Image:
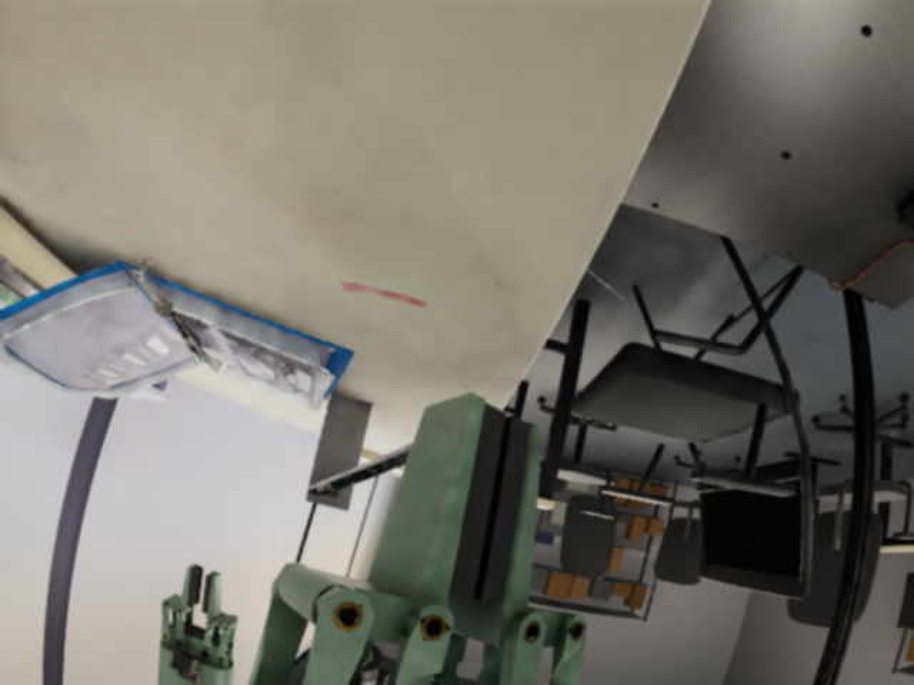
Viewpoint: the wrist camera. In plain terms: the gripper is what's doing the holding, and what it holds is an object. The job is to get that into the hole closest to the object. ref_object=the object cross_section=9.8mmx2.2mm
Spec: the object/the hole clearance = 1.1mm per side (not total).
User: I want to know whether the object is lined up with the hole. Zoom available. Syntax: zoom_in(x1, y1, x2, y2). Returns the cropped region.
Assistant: zoom_in(250, 400, 400, 550)
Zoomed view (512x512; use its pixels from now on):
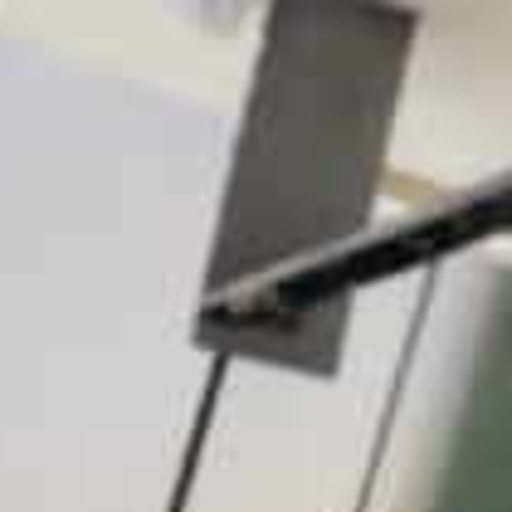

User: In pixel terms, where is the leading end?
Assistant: [216, 316]

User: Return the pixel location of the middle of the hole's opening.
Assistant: [265, 317]

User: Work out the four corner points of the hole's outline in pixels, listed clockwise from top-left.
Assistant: [232, 295], [304, 313], [298, 339], [226, 321]

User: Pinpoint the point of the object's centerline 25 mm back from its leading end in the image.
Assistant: [285, 289]

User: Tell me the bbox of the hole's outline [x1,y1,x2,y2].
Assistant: [226, 295, 304, 339]

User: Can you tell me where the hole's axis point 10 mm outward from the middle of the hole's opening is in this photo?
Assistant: [268, 323]

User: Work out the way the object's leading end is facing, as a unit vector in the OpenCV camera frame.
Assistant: [-0.65, 0.43, 0.63]

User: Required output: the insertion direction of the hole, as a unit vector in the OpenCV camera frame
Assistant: [-0.34, 0.25, 0.91]

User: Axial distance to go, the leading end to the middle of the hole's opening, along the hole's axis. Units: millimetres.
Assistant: Hard to tell when looking along the axis: roughly 13 to 38 mm. A side view would help.

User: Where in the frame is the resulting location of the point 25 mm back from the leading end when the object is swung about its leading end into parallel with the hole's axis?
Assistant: [218, 334]

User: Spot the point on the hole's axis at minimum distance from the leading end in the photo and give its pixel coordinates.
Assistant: [271, 329]

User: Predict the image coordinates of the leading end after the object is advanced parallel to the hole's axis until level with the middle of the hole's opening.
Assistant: [215, 305]

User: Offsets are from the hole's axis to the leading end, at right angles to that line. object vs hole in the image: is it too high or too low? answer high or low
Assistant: high

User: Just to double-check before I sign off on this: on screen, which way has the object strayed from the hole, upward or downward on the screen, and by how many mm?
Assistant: Upward, 1.7 mm

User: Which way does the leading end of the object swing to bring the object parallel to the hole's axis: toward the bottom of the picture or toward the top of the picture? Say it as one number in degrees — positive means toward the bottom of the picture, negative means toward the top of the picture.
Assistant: -14.4

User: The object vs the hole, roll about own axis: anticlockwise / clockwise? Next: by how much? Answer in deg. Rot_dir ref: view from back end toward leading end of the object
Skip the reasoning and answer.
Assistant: anticlockwise, 1.3°

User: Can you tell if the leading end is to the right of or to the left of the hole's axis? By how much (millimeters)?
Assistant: left, 8.3 mm

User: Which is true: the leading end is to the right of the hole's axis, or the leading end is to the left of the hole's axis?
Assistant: left

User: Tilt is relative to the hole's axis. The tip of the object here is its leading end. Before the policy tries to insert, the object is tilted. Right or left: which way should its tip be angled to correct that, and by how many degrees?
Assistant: Right, 21.5 degrees

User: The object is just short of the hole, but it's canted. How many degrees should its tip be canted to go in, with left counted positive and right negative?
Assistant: -21.5°
